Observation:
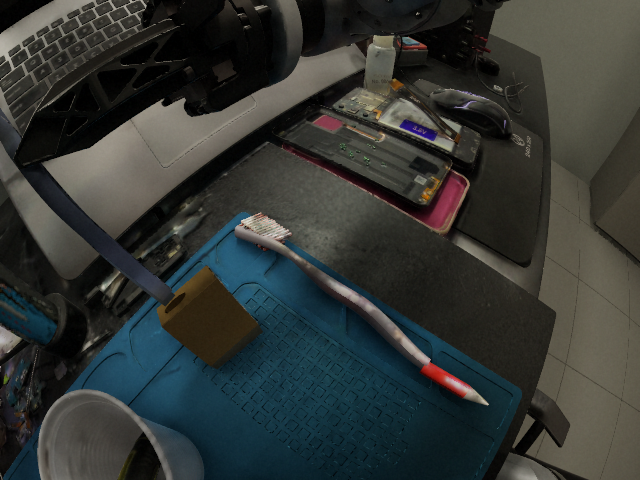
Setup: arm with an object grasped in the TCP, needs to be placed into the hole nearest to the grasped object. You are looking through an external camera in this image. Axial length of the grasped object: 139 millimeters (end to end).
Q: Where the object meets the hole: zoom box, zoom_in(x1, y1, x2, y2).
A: zoom_in(130, 230, 230, 330)
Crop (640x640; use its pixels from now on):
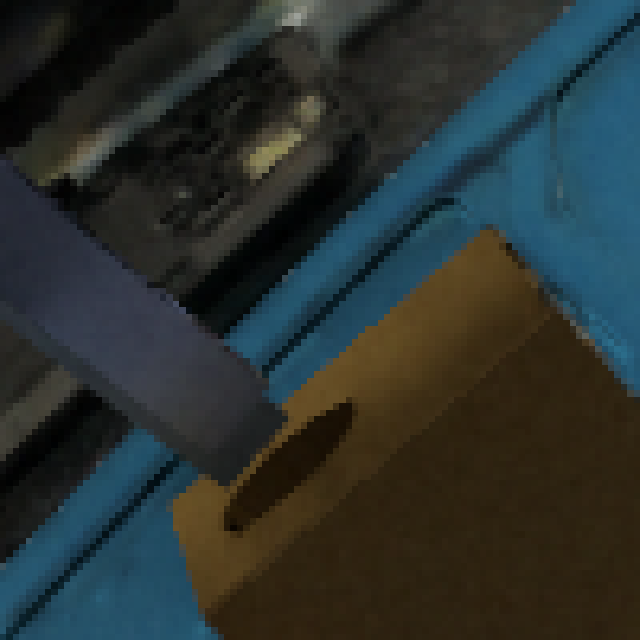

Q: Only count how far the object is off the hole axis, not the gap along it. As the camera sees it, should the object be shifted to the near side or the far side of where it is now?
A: the near side

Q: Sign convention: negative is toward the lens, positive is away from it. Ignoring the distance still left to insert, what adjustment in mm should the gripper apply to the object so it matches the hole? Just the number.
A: -2.6

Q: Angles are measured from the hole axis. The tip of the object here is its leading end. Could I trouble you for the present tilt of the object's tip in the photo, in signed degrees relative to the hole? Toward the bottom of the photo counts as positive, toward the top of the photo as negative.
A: -6°

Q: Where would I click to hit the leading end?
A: (256, 450)

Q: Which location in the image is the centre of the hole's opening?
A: (288, 465)

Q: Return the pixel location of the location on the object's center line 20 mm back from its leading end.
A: (68, 296)

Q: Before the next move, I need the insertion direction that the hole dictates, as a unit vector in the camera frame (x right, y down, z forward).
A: [0.38, 0.72, 0.58]

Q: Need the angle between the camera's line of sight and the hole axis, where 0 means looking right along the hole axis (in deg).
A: 62°

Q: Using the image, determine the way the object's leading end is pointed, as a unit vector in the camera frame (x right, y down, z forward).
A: [0.39, 0.64, 0.66]

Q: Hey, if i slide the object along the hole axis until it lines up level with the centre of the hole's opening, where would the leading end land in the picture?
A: (269, 463)

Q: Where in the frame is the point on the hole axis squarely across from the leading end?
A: (275, 453)
